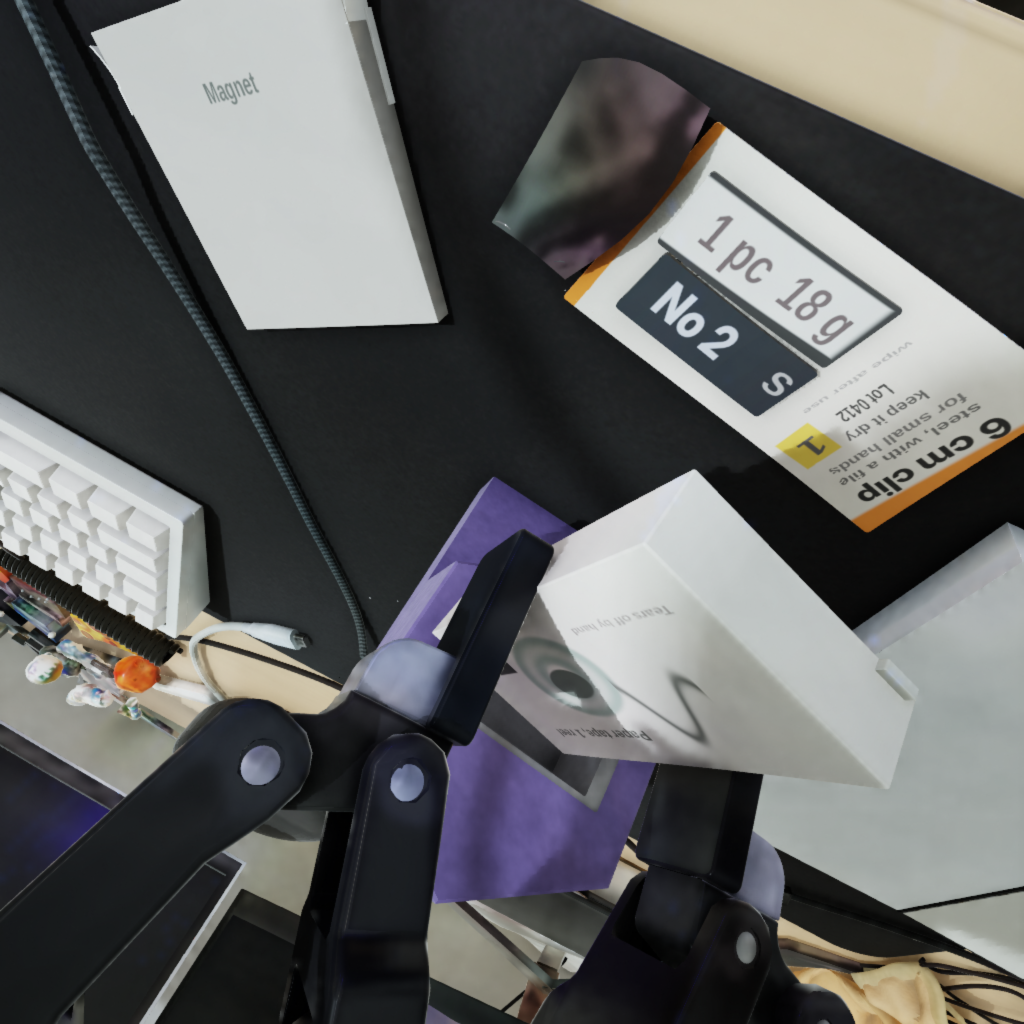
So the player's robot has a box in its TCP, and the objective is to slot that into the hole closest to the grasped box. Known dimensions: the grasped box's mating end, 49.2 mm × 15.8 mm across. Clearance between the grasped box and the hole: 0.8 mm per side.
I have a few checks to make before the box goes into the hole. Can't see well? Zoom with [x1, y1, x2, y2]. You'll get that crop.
[260, 424, 860, 1024]
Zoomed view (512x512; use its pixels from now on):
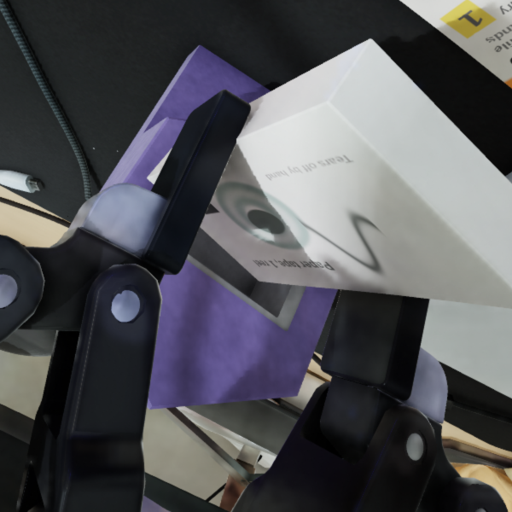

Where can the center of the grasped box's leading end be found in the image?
(217, 210)

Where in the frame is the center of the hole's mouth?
(231, 251)

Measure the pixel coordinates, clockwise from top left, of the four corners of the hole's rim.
(184, 185), (298, 270), (277, 318), (156, 231)

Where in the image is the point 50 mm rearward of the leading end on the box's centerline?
(305, 197)

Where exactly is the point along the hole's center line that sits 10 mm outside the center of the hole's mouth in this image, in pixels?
(245, 251)

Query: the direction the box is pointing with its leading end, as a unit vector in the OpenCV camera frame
[-0.41, 0.30, 0.86]

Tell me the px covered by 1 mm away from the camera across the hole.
2.7

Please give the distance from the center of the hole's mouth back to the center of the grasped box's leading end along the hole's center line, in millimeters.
8 mm

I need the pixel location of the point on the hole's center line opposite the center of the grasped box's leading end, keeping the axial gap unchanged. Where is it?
(242, 251)

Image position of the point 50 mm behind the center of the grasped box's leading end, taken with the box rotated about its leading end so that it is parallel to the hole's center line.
(308, 194)

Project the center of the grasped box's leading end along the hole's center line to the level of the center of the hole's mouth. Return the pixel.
(207, 212)

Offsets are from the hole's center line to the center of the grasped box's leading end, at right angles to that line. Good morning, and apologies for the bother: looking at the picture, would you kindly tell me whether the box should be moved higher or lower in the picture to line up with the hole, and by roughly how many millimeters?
Lower, by 13 mm

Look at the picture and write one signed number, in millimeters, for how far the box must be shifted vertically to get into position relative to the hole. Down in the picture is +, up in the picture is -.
+13 mm

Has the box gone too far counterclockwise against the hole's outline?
No

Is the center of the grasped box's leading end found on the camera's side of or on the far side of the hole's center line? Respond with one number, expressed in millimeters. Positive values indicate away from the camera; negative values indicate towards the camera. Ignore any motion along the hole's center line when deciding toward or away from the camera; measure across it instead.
-7

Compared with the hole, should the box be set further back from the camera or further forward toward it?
Further back

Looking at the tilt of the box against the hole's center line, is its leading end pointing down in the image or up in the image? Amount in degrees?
up, 1°

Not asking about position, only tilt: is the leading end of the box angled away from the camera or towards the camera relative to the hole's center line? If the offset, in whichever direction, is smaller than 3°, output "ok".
ok

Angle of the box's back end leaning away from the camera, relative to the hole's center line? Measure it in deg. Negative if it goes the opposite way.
-1

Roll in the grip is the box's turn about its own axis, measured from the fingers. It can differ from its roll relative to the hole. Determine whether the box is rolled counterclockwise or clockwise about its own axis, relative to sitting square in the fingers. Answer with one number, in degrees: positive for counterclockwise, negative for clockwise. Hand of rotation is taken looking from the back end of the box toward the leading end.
-12
